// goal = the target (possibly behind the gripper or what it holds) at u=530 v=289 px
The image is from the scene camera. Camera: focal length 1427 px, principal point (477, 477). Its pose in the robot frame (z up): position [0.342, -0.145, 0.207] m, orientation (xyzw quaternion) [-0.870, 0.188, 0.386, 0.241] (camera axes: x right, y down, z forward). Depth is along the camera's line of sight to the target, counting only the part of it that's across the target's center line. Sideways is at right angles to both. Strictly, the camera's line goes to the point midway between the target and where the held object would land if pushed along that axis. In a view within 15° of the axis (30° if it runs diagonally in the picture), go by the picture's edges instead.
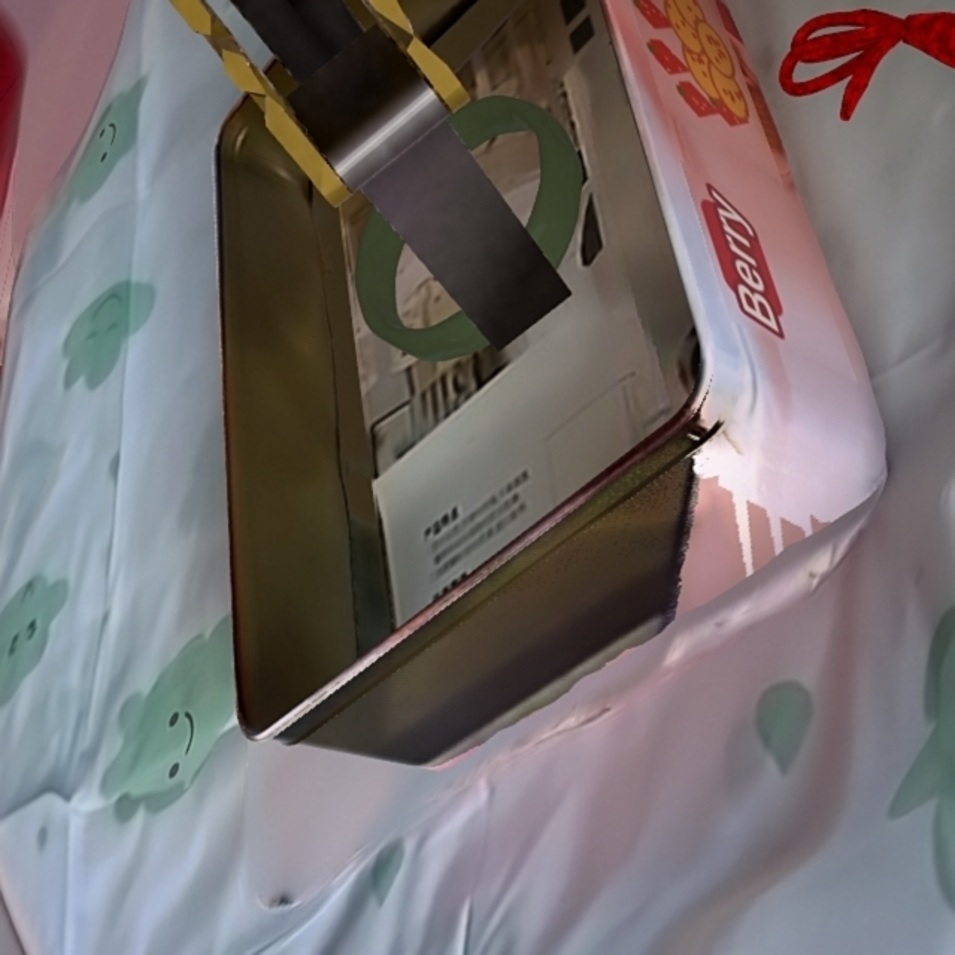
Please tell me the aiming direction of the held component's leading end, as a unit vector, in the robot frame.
[-0.12, -0.01, -0.99]
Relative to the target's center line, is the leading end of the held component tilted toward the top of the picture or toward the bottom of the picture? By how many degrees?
Down, 6°
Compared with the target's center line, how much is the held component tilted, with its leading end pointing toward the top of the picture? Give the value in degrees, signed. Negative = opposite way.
-6
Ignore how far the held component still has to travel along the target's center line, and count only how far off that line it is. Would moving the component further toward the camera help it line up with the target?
Yes
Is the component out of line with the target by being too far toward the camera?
No
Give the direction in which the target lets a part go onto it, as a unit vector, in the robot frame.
[0.00, 0.00, -1.00]
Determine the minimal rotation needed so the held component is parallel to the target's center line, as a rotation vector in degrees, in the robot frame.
[1, -7, 0]
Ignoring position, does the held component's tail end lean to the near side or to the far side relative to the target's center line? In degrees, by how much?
Near side, 4°
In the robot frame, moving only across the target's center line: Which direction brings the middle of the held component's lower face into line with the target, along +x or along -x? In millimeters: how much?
+x, 6 mm
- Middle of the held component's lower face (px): (480, 239)
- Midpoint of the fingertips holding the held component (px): (474, 243)
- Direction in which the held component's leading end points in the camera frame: [0.68, 0.35, 0.64]
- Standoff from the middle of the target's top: 8 mm
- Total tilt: 7°
